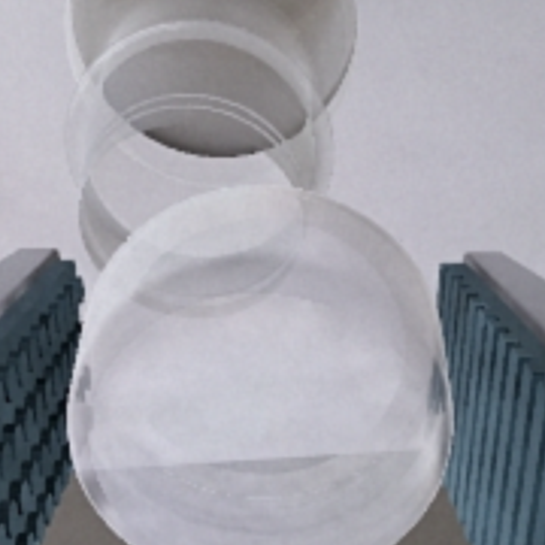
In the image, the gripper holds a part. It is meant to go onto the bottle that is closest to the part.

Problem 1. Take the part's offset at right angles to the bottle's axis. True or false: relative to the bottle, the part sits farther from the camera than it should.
False
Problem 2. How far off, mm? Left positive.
-10.3 mm
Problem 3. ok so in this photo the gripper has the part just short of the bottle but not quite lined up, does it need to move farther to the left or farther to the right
farther to the left
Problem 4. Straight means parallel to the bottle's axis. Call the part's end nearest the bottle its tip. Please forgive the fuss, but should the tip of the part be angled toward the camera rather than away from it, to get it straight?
Yes
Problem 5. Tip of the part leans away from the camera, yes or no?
Yes
